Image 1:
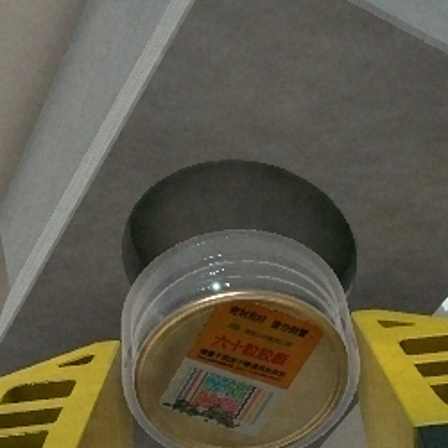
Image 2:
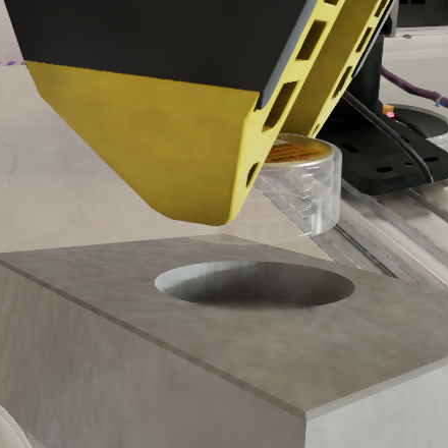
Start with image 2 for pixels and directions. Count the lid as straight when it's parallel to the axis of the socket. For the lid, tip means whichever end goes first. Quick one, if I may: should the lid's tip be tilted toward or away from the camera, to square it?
Toward
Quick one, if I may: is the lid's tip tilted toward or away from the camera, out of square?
Away
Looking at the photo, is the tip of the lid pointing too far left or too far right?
It's pointing too far right.
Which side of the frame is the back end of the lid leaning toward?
Left
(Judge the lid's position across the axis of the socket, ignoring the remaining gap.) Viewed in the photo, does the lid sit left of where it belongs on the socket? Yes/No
Yes
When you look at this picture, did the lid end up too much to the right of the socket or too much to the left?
left
